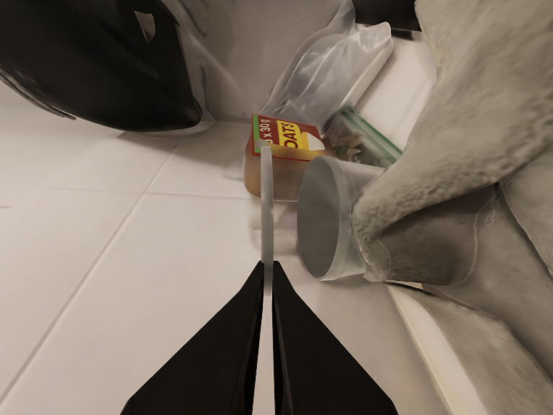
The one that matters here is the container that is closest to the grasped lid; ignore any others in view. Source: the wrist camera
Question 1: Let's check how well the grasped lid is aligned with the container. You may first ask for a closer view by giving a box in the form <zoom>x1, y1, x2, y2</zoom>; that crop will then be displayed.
<zoom>160, 80, 470, 390</zoom>
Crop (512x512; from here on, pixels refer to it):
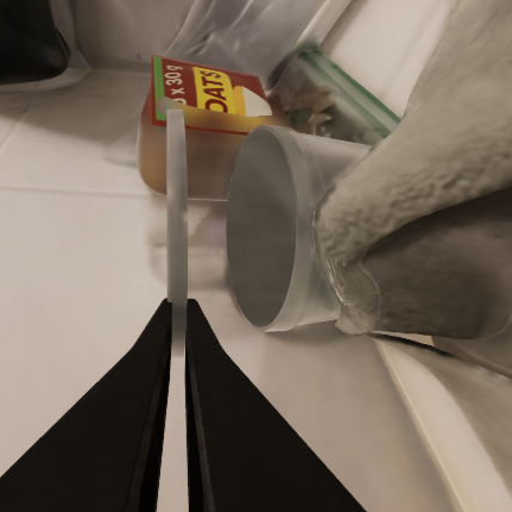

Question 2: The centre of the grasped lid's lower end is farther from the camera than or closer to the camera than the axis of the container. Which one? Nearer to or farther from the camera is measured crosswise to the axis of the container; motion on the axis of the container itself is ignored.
Closer

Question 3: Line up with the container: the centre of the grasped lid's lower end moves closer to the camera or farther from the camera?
Farther

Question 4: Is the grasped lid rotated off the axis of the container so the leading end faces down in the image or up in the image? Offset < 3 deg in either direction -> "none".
none

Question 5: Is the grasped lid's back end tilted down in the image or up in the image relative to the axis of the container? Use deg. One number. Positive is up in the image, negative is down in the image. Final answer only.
-1

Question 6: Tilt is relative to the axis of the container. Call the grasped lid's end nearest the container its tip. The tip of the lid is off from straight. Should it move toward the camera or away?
away
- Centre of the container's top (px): [250, 226]
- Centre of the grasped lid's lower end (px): [179, 230]
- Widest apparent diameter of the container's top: 206 px
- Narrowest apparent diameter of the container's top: 73 px
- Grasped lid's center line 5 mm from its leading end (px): [170, 230]
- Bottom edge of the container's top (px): [249, 326]
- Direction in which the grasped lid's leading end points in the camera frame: [1.00, 0.00, 0.09]
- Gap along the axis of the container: 42 mm
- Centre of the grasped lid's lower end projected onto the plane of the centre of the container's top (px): [258, 231]
